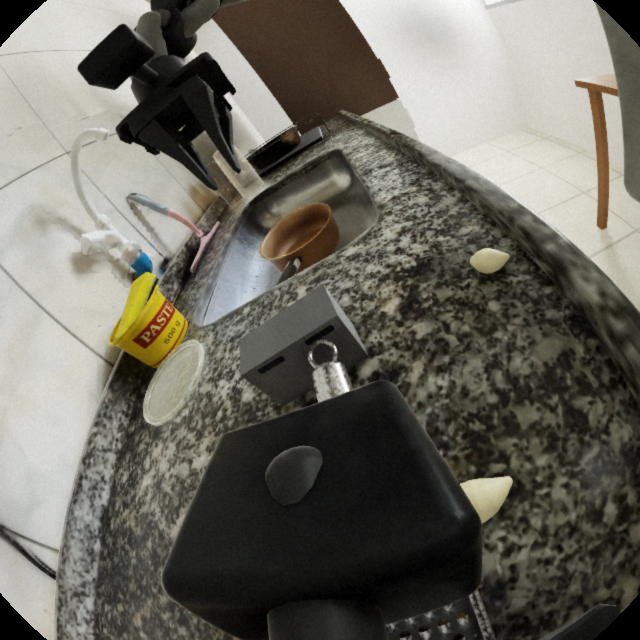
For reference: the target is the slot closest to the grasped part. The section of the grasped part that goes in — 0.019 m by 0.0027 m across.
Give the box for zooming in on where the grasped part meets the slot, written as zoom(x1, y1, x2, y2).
zoom(270, 280, 380, 390)
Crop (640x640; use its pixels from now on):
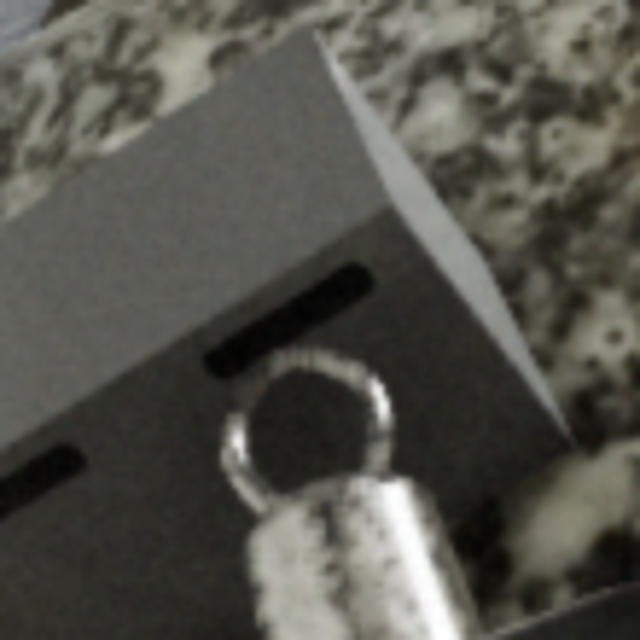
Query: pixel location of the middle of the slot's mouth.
(288, 322)
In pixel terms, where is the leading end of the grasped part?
(280, 351)
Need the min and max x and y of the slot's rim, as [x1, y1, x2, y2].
[202, 263, 375, 379]
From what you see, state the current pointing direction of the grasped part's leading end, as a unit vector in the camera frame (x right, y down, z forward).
[-0.23, -0.67, 0.71]
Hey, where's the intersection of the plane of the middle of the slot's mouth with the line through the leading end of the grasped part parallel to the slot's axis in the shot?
(277, 342)
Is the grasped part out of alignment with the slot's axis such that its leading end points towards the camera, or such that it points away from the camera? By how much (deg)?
Towards, 5.5 degrees
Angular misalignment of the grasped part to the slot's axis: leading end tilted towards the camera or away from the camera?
Towards
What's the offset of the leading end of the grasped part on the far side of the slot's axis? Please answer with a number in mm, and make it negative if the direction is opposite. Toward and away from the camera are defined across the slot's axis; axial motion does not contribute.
2
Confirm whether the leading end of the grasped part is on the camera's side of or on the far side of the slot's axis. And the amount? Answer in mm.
Far side, 2 mm
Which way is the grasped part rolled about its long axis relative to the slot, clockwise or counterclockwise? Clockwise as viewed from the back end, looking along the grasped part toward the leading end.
Clockwise
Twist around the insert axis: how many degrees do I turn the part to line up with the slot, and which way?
12.8°, counterclockwise
